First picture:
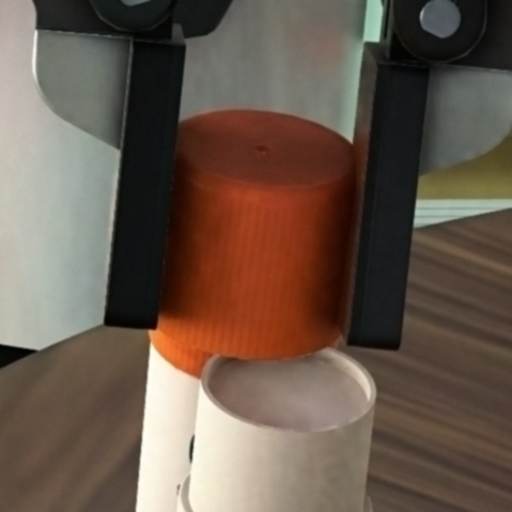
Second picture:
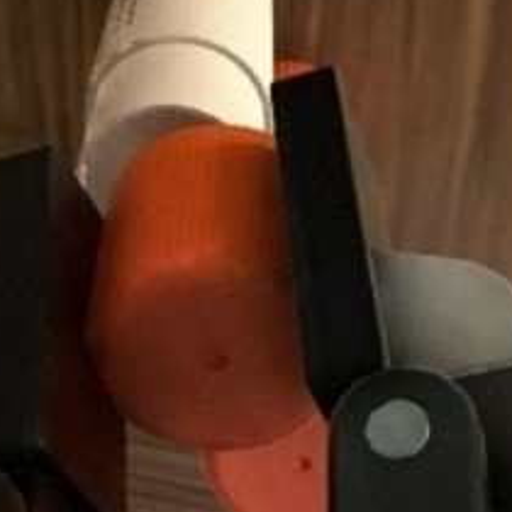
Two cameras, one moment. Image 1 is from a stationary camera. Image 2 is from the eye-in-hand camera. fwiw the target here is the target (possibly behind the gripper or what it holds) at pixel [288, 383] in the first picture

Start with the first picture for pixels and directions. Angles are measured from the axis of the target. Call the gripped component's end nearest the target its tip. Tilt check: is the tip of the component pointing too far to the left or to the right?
left
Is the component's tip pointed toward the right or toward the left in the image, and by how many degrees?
Toward the left, 2°
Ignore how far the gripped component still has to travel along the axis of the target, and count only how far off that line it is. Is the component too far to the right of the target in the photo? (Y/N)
N
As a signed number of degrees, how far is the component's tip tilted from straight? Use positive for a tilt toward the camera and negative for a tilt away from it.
+4°
